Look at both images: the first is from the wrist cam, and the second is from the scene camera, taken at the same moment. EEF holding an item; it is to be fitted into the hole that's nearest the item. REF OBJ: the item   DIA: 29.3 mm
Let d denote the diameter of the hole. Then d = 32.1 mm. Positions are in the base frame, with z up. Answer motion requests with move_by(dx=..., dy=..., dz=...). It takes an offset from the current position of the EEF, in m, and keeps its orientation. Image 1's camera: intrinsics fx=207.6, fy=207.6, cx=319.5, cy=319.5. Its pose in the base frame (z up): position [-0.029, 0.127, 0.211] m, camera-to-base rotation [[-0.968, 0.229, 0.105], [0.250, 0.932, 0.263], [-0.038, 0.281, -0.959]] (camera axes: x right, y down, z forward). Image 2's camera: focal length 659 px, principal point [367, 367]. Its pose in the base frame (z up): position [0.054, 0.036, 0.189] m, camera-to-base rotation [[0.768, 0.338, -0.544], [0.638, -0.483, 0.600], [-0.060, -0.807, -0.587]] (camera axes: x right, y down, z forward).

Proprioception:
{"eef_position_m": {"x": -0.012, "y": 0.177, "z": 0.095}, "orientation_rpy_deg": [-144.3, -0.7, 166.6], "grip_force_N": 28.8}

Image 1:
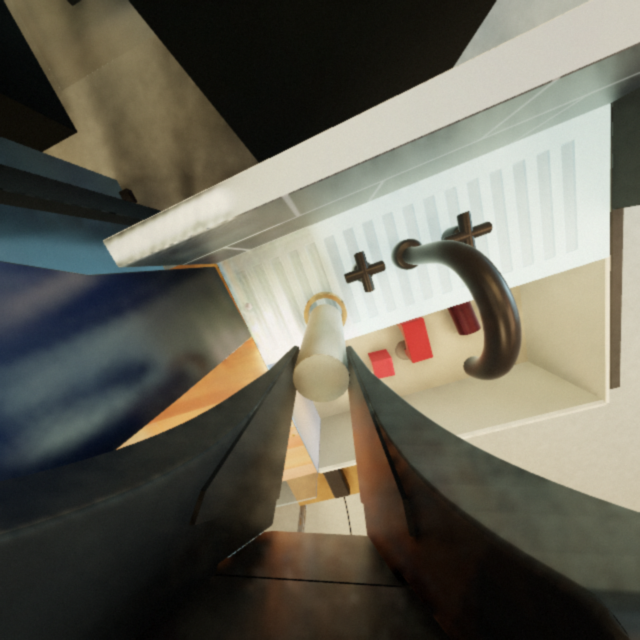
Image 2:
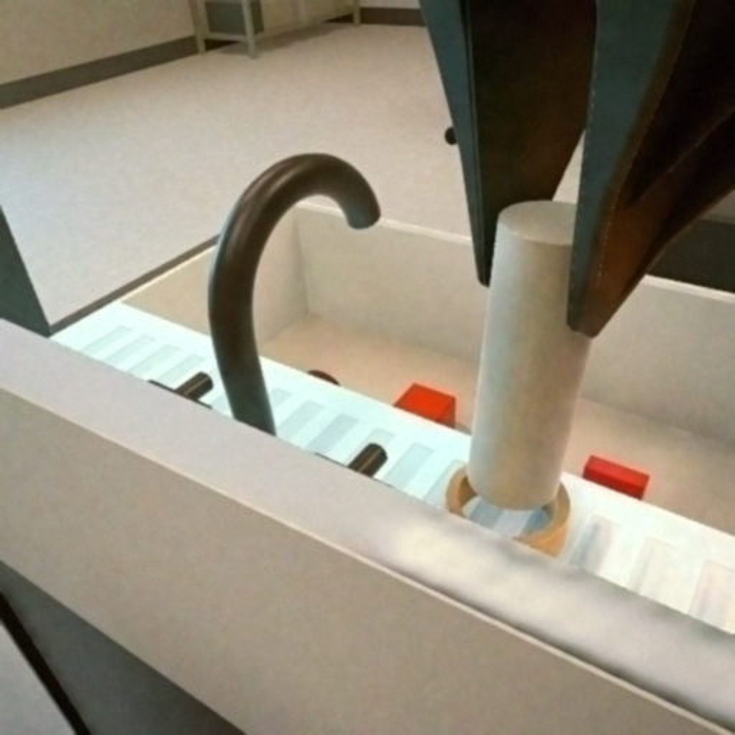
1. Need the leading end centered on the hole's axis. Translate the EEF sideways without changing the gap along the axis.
move_by(dx=0.000, dy=-0.002, dz=0.000)
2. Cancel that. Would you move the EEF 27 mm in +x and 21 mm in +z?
move_by(dx=0.027, dy=0.000, dz=0.021)
